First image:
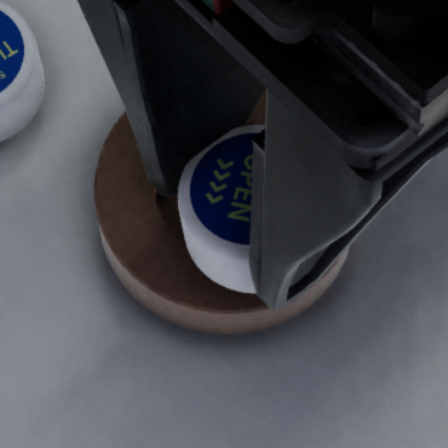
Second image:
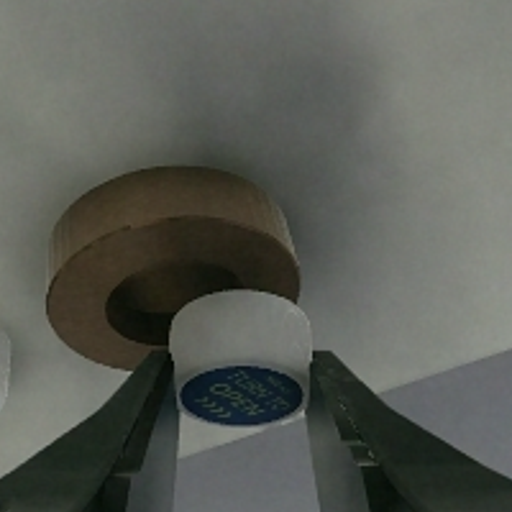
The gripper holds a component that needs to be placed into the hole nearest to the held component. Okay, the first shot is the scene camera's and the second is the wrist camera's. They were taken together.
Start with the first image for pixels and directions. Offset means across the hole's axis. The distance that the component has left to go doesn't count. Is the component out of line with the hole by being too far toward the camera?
Yes
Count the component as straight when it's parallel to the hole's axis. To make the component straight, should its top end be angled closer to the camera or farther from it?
It should be angled closer to the camera.
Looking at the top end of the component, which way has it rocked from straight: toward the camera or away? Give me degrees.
Away from the camera, 6.1°
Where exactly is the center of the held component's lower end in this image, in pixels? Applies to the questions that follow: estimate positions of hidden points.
(258, 226)
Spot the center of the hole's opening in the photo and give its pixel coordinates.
(228, 185)
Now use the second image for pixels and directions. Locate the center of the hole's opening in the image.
(176, 306)
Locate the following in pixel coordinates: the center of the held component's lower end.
(240, 331)
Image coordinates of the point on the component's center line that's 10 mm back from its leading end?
(240, 372)
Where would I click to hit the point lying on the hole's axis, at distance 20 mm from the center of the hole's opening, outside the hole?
(187, 387)
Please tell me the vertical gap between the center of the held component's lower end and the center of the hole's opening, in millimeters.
6.7
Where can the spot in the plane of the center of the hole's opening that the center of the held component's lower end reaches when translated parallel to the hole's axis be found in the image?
(235, 306)
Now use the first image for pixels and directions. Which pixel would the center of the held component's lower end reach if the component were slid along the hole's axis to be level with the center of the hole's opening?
(257, 238)
